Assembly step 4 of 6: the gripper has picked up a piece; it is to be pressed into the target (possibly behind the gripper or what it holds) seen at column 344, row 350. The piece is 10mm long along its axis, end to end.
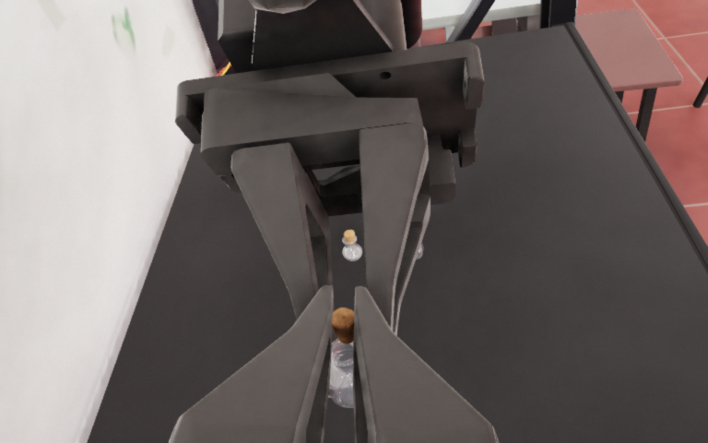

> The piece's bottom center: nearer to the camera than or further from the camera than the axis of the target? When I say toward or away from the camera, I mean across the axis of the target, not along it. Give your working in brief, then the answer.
Bottom at [347, 337], target at [344, 350]
Gap along the axis ≈ 1.9 mm
Pushed straight in, it lands at [348, 341]
Its miss has a component of 7.0 px further from the camera
Scale that way ≈ 2.77 px/mm
Offset = 7.0 / 2.77 = 2.5 mm
=> Further

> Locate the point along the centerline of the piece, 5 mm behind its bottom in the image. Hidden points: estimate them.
[344, 327]

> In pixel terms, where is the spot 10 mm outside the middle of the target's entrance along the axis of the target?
[338, 329]

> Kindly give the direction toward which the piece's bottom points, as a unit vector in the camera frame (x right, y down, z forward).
[0.15, 0.73, 0.67]

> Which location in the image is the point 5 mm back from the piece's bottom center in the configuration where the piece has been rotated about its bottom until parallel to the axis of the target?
[344, 327]

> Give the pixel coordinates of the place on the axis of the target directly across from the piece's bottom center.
[343, 346]
